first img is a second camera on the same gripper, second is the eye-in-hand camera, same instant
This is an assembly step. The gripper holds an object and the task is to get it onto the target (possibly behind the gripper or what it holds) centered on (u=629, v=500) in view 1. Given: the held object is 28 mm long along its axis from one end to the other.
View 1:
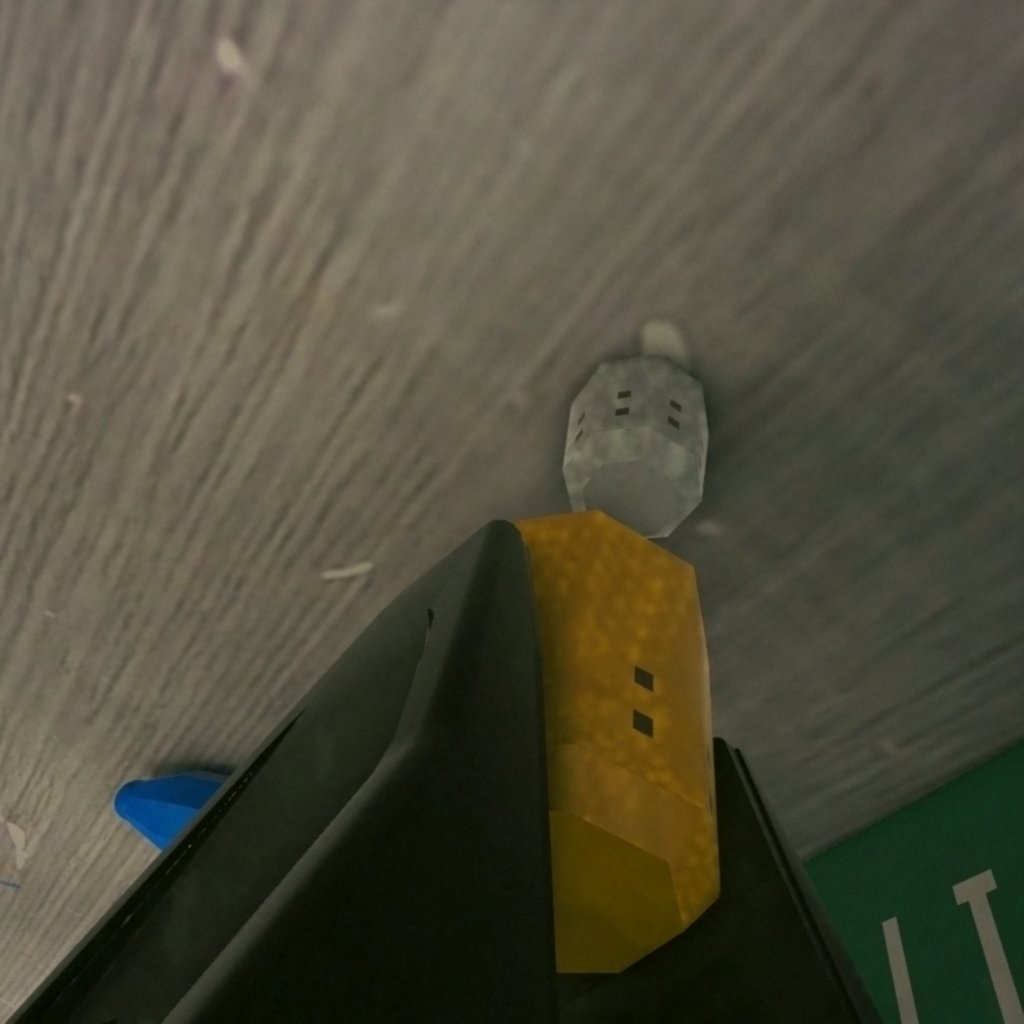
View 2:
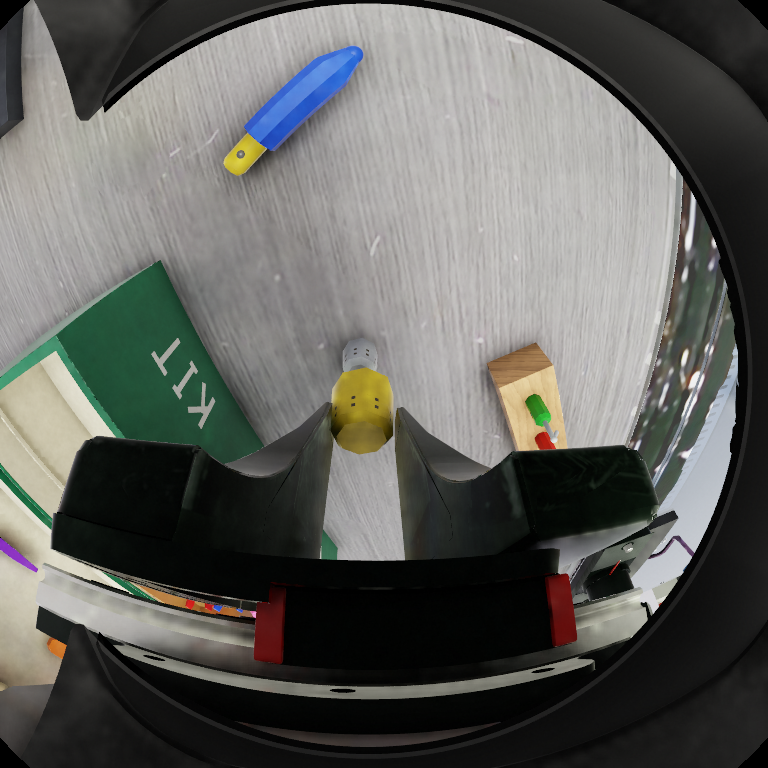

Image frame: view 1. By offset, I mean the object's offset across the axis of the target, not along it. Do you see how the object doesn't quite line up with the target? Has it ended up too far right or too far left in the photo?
It's ended up too far left.

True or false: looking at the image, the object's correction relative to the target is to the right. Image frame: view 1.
True

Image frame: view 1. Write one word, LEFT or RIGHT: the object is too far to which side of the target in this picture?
LEFT

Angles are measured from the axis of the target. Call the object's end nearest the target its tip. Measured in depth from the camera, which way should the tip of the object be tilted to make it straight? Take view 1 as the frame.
Toward the camera

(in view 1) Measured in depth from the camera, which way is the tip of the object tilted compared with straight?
Away from the camera

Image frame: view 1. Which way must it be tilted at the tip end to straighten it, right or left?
right

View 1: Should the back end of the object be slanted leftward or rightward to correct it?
It should be slanted leftward.

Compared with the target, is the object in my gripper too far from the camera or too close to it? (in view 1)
It's too far from the camera.
